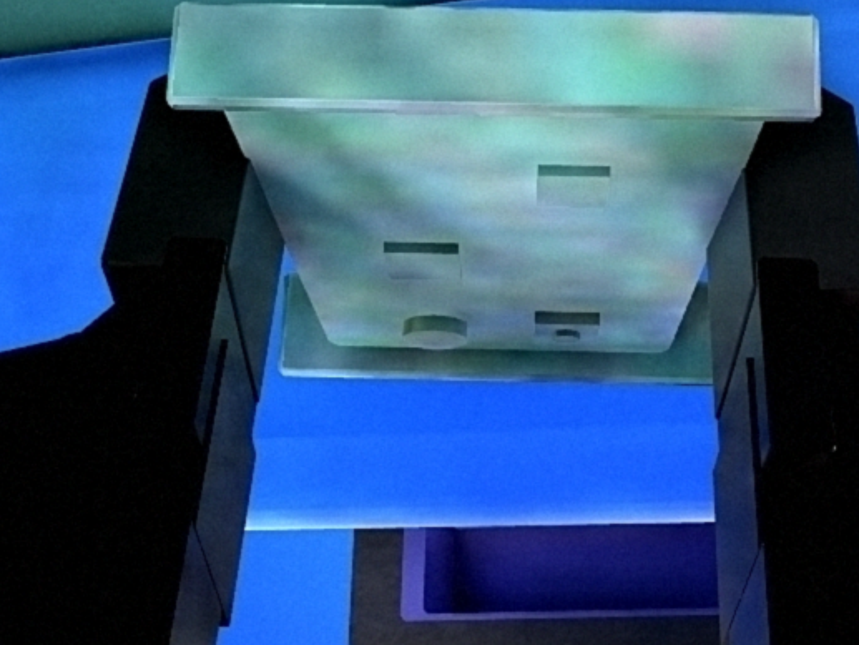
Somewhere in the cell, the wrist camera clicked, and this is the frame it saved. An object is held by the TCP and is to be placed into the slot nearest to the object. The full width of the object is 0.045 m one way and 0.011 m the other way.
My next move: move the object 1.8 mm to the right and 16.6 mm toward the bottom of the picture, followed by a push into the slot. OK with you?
No. Swing the object's back end 16° to the left and 4° toward the top of the picture, pivoting on its leading end. Then make that move, and guide it straight in.
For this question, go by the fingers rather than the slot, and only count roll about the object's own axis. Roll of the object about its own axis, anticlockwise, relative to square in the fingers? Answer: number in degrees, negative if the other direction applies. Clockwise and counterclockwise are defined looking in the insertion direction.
1
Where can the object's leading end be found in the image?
(499, 330)
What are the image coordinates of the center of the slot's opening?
(603, 556)
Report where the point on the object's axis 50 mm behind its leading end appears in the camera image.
(495, 140)
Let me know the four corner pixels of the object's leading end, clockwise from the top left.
(286, 275), (716, 284), (718, 387), (279, 377)
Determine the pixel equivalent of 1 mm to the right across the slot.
7.9
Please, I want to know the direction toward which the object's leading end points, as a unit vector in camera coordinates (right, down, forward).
[0.01, 0.27, 0.96]
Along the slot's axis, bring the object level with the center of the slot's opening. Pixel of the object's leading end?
(586, 428)
